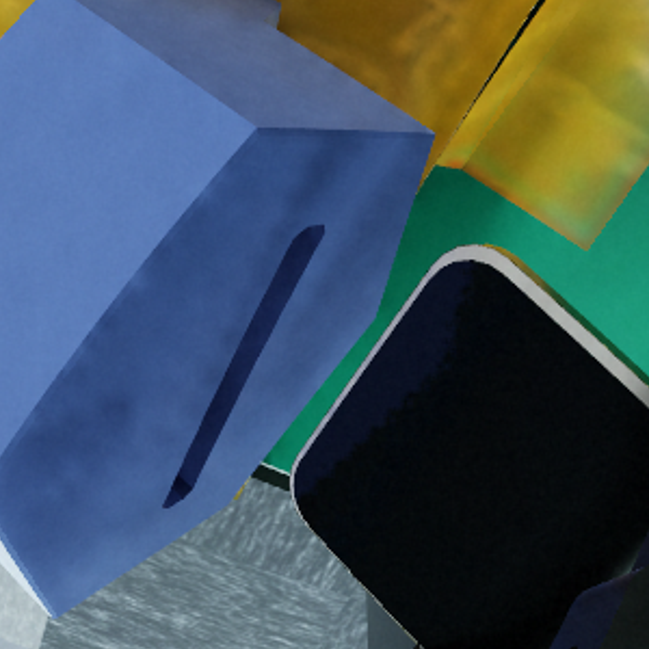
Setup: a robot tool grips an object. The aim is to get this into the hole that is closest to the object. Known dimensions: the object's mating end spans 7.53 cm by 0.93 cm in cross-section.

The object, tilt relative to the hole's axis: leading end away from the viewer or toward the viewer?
Away
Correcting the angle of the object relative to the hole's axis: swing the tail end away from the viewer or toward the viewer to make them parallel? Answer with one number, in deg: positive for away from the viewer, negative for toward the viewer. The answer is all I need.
5.3
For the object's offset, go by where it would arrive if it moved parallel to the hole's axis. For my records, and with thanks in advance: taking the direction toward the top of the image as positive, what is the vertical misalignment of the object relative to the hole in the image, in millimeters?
+20 mm
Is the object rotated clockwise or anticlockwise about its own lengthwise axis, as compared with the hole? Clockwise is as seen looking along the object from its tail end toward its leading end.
Clockwise
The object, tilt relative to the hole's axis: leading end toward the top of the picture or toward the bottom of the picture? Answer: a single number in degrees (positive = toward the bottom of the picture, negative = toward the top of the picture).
-7.4
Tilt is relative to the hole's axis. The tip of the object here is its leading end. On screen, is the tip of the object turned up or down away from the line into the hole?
up
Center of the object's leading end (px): [365, 364]
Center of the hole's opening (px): [234, 380]
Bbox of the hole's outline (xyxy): [159, 223, 330, 513]
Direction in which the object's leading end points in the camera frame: [-0.69, -0.68, 0.24]
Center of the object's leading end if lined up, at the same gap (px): [305, 440]
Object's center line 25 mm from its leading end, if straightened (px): [461, 439]
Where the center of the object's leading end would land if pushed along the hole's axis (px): [292, 306]
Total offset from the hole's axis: 20 mm
